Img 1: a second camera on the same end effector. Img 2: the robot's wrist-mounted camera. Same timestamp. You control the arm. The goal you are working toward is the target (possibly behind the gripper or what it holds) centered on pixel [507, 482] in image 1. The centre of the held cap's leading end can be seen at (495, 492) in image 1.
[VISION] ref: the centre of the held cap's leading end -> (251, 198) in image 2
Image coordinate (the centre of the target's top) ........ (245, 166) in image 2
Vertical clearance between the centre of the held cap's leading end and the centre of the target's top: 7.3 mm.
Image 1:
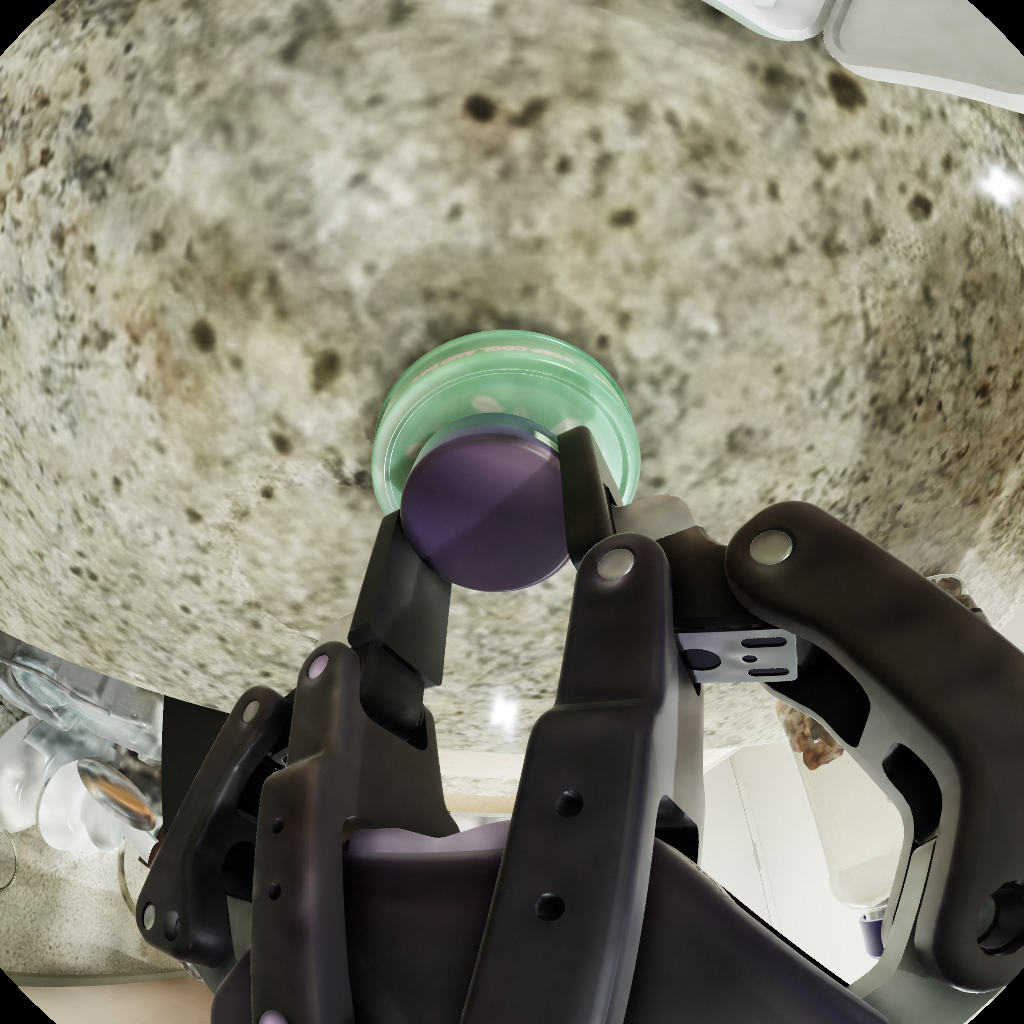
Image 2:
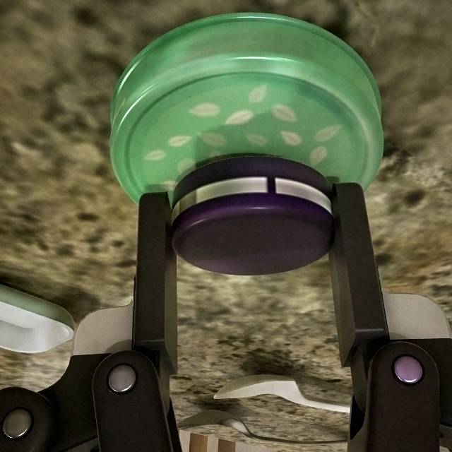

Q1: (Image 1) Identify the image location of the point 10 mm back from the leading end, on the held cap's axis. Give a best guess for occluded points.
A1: (492, 515)

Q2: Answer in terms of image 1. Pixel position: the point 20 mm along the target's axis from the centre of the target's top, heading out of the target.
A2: (510, 537)

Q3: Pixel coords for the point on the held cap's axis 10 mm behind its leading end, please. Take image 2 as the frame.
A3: (252, 234)

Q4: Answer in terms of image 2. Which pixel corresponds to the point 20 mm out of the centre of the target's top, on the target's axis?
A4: (247, 232)

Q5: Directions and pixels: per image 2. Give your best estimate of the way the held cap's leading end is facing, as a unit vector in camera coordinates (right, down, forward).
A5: [-0.01, -0.90, 0.43]

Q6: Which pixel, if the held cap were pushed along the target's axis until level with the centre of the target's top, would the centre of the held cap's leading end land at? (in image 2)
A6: (251, 176)

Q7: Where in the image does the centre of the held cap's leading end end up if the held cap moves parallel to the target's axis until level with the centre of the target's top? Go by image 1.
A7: (495, 474)

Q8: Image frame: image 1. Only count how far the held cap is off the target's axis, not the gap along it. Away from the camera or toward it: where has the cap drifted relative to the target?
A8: Toward it

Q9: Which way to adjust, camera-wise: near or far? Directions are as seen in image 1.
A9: Far.

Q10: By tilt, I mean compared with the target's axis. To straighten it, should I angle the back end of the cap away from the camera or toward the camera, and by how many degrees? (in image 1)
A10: Away from the camera, 8 degrees

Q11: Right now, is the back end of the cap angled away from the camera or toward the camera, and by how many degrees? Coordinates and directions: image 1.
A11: Toward the camera, 8 degrees

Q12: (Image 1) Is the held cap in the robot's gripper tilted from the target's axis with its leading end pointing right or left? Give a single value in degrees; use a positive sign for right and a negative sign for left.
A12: 4

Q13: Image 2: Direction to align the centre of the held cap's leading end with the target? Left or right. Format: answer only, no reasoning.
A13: Left

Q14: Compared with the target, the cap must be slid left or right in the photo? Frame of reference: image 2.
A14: Left

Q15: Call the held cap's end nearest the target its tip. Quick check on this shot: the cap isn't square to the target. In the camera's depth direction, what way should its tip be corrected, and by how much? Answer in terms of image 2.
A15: Away from the camera, 9°
